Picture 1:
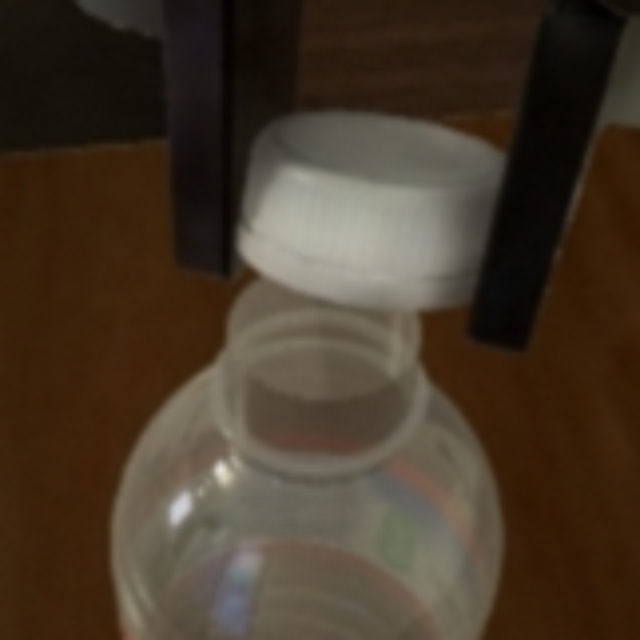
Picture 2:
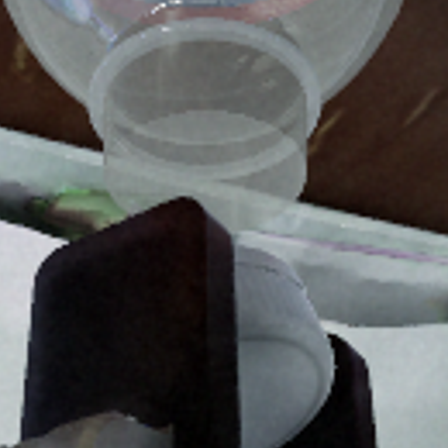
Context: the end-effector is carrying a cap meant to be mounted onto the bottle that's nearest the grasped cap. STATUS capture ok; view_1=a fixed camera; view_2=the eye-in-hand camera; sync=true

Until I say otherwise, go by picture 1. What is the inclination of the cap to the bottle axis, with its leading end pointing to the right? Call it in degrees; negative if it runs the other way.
-5
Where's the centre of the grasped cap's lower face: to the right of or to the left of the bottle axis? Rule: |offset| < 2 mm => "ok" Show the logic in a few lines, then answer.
Leading end at (364,256), bottle at (323,327)
Gap along the axis ≈ 17.4 mm
Pushed straight on, it lands at (349,368)
Its miss has a component of 30.8 px to the right
Scale that way ≈ 8.03 px/mm
Offset = 30.8 / 8.03 = 3.8 mm
Answer: Right
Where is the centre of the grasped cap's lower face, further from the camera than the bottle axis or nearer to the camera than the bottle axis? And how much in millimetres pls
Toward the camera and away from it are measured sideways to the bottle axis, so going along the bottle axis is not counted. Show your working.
Picture 1: leading end at (364,256), bottle at (323,327)
Picture 2: leading end at (190,334), bottle at (205,178)
Let g be the gap along the axis, d the offset away from picture 1's camera, and s the offset to the right in picture 1
s ≈ 3.8 mm
In picture 1 it looks 7.8 mm out along the axis: 0.72 g + 0.7 d - 0.01 s = 7.8
In picture 2 it looks 18.3 mm out along the axis: 0.79 g - 0.44 d + 0.42 s = 18.3
Solving: g = 17.4 mm, d = -6.7 mm
Answer: 6.7 mm nearer
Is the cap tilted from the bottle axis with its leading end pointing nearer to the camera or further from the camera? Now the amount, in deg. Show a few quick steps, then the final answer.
If it were straight, the cap would be seen about 49° from end-on
It's seen about 70° from end-on
Its back end leans 70 - 49 = 21° further from the camera, so its leading end points nearer to the camera
Answer: 21° nearer
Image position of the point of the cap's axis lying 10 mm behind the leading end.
(383,163)
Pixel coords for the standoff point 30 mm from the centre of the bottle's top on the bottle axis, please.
(343,115)
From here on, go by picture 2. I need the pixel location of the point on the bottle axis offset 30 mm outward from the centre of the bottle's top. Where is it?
(206,404)
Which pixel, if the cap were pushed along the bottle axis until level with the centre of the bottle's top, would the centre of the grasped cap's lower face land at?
(190,213)
